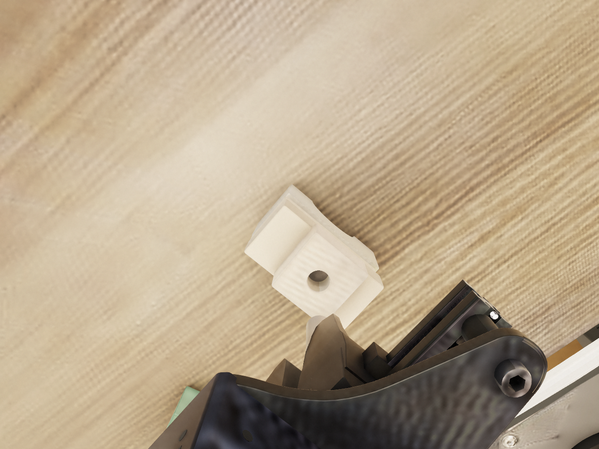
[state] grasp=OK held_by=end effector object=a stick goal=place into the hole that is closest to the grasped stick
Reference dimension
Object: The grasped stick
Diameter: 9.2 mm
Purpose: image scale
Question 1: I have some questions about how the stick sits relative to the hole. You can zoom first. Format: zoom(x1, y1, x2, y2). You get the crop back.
zoom(250, 240, 370, 360)
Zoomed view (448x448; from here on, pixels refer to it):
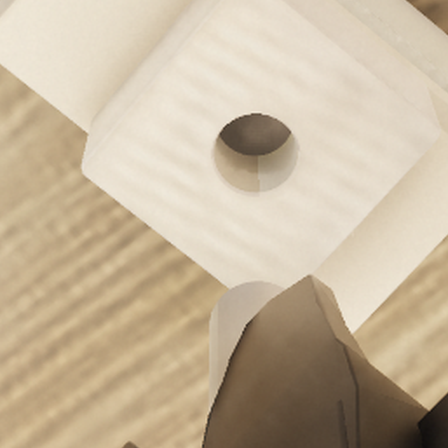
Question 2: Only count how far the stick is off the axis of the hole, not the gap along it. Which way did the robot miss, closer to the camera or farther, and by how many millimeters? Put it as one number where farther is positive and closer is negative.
+5 mm
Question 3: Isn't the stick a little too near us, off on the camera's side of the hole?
No
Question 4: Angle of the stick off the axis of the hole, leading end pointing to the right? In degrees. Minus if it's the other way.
-1
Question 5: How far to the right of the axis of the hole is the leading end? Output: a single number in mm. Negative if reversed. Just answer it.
0
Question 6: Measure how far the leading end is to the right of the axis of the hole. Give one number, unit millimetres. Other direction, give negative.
0
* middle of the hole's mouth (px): (255, 155)
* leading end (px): (257, 323)
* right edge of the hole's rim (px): (299, 155)
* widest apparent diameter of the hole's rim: 86 px
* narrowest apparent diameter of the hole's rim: 80 px
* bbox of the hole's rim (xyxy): [213, 115, 298, 195]
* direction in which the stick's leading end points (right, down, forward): [0.02, -0.24, 0.97]
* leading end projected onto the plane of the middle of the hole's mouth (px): (255, 194)
